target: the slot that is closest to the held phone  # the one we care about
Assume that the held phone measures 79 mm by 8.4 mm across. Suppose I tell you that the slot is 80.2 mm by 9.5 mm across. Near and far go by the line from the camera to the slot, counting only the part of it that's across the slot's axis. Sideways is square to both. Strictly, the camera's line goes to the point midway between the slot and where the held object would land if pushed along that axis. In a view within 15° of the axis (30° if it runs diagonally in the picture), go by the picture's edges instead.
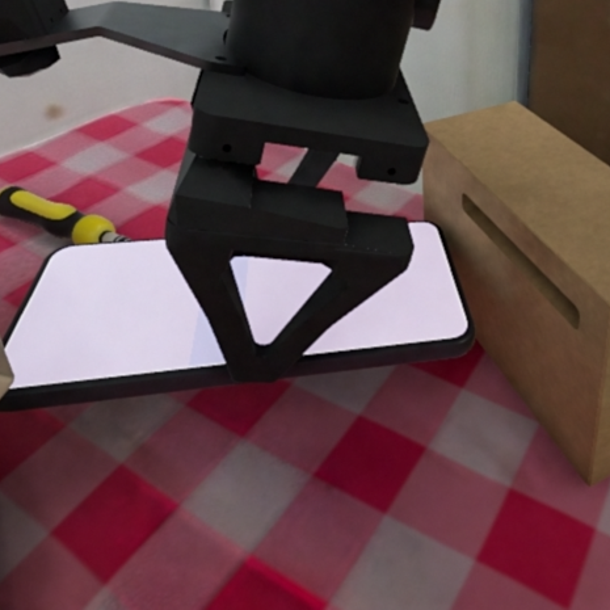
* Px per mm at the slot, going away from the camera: 1.2
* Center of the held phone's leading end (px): (457, 279)
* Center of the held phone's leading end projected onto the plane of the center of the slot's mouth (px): (475, 272)
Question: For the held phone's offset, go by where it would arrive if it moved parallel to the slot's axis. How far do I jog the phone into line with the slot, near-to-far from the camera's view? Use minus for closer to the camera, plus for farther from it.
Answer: -41 mm
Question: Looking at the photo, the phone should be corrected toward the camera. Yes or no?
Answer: Yes
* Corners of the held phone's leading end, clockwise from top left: (442, 223), (478, 331), (477, 347), (440, 237)
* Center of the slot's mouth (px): (513, 253)
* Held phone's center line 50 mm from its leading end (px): (337, 290)
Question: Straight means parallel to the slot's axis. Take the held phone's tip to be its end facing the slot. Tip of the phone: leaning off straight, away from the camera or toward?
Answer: Toward
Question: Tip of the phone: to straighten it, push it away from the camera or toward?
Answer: Away
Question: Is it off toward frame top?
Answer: No
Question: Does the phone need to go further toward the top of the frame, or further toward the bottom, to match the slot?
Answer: Further toward the top
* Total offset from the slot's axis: 41 mm
